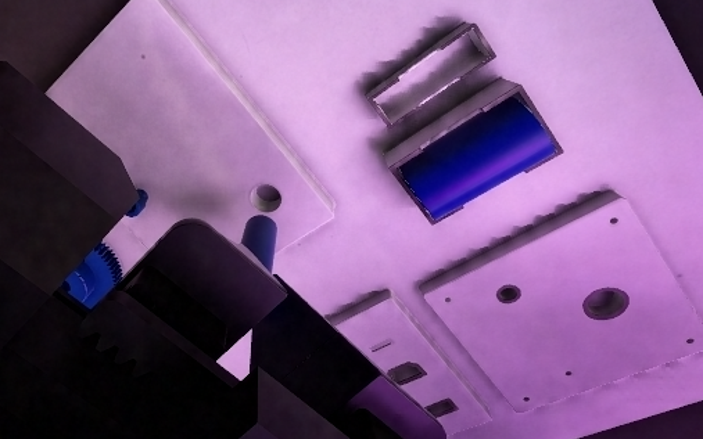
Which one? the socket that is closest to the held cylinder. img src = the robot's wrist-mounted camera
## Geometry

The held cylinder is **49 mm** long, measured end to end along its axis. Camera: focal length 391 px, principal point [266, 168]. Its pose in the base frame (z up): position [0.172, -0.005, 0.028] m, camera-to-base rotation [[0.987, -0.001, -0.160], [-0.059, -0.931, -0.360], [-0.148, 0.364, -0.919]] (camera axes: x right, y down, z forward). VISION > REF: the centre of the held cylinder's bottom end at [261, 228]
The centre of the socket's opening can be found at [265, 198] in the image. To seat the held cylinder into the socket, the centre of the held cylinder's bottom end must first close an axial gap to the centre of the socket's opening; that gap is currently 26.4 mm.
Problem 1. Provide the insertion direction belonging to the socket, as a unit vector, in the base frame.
[0.00, 0.00, -1.00]
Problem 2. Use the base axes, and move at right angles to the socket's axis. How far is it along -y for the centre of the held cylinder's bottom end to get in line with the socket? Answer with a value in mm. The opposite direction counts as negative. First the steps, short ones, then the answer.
Move right ≈ -2.7 mm, along [0.94, -0.34, 0.00]
Move farther from the camera ≈ -2.8 mm, along [-0.34, -0.94, 0.00]
y: -2.7 × -0.34 + -2.8 × -0.94 = 3.6 mm
=> -3.6
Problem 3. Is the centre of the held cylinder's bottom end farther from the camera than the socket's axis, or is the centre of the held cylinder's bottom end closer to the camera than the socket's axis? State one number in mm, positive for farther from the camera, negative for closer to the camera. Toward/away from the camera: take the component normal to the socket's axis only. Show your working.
Leading end at [261, 228], socket at [265, 198]
Gap along the axis ≈ 26.4 mm
Pushed straight in, it lands at [269, 204]
Its miss has a component of 4.5 px farther from the camera
Scale that way ≈ 1.62 px/mm
Offset = 4.5 / 1.62 = 2.8 mm
=> 2.8
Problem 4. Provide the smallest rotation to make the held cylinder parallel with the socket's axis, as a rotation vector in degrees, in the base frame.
[0, -3, 0]
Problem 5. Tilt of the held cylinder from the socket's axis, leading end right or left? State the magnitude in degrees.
3° left
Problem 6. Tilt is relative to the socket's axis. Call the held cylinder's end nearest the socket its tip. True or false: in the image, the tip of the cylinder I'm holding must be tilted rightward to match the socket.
True
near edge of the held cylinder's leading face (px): [265, 215]
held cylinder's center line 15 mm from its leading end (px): [257, 245]
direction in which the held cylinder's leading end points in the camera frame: [0.09, -0.37, 0.92]
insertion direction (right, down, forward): [0.15, -0.36, 0.92]
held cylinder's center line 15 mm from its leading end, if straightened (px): [256, 245]
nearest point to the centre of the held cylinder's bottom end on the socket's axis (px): [257, 222]
